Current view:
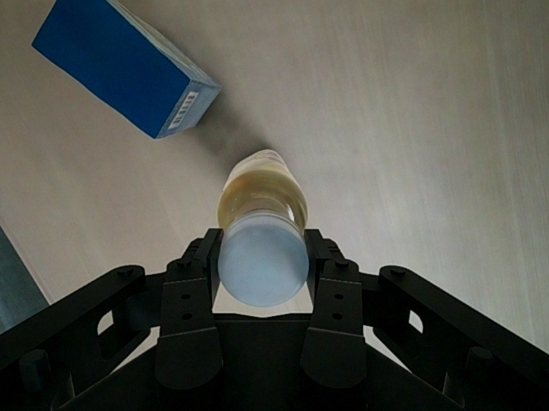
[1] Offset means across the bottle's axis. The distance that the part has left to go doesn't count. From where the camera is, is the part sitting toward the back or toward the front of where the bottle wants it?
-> front
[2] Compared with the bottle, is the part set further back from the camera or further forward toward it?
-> Further forward
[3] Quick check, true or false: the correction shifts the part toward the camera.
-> False
